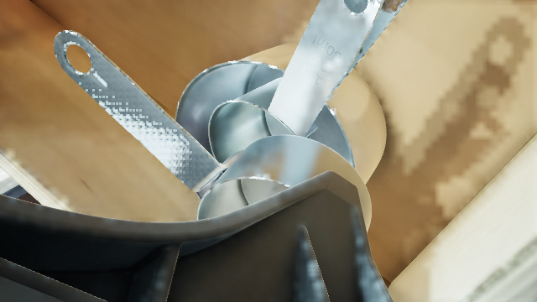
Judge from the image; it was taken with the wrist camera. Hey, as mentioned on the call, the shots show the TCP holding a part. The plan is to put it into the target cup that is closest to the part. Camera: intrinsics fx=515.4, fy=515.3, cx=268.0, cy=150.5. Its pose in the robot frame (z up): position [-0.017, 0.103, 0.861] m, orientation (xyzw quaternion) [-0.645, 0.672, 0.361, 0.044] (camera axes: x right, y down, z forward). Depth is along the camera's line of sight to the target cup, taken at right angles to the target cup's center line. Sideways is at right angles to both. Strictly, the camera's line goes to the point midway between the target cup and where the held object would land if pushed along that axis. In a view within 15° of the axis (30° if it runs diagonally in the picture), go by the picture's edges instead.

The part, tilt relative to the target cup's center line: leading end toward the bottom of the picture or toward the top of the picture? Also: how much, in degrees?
10.8 degrees up
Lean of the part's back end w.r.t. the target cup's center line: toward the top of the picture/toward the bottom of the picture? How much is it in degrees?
10.8 degrees down
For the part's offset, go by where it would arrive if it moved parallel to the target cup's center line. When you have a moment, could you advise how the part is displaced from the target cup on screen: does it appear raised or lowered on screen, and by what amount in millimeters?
Lowered, 19.1 mm
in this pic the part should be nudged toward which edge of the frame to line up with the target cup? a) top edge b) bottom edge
a
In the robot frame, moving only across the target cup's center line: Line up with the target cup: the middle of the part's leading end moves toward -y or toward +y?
+y
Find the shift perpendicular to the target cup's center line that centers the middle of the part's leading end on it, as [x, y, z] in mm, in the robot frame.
[4.9, 23.4, 0.0]
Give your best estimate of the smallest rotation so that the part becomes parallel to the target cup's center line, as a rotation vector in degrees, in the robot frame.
[-8, 7, 0]
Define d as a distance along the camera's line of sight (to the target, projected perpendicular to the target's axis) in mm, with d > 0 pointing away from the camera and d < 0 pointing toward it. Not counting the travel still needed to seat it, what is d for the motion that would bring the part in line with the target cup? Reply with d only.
14.4
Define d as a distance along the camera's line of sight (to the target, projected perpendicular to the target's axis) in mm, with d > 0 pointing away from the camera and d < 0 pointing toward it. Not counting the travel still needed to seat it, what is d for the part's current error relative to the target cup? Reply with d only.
-14.4
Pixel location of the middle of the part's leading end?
(300, 193)
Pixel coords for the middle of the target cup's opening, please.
(259, 163)
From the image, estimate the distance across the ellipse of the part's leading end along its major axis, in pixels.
142
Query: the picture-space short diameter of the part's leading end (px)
103
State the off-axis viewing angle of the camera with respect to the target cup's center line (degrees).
44.3
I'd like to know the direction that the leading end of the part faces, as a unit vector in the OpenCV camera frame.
[0.38, -0.55, 0.74]
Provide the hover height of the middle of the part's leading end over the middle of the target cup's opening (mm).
9.3
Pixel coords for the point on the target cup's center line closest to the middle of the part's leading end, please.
(246, 174)
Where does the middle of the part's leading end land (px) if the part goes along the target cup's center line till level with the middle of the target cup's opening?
(312, 181)
